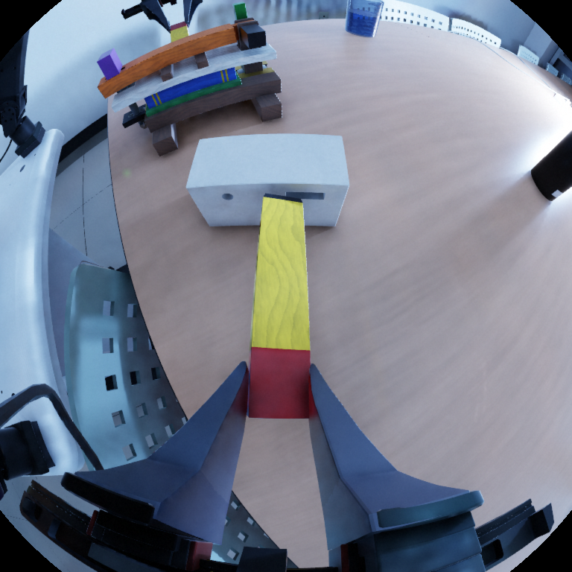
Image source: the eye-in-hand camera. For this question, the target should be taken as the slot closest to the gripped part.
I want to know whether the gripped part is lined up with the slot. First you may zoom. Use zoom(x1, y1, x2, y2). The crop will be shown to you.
zoom(180, 130, 390, 340)
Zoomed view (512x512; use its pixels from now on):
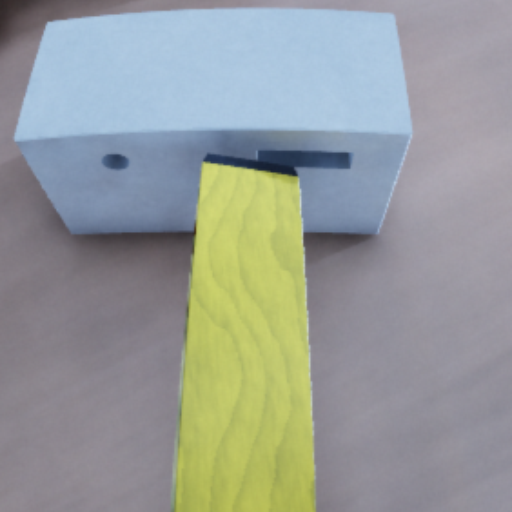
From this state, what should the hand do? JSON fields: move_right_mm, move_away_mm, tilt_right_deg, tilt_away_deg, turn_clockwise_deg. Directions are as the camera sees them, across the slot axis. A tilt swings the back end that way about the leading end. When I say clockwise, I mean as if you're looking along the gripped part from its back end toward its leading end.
{"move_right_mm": 15.1, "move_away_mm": 10.1, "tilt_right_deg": 0, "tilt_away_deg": 13, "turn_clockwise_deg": -12}
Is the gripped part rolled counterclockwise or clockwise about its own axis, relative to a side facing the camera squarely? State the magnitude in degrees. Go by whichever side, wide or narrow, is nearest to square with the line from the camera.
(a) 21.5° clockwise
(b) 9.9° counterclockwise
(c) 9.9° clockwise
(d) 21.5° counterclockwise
c
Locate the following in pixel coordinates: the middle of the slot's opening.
x=304, y=159
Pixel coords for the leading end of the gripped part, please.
x=250, y=160
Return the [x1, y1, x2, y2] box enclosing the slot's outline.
[256, 150, 353, 169]
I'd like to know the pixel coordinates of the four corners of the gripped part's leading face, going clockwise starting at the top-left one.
x=206, y=151, x=295, y=165, x=293, y=170, x=205, y=156
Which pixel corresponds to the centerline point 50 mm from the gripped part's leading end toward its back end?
x=245, y=315
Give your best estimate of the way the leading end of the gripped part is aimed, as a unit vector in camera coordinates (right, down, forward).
[0.02, -0.89, 0.45]
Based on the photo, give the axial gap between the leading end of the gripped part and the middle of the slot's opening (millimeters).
8 mm
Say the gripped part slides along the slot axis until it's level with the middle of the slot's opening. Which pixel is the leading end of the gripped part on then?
x=251, y=138
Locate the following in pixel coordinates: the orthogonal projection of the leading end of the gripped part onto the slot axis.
x=305, y=180
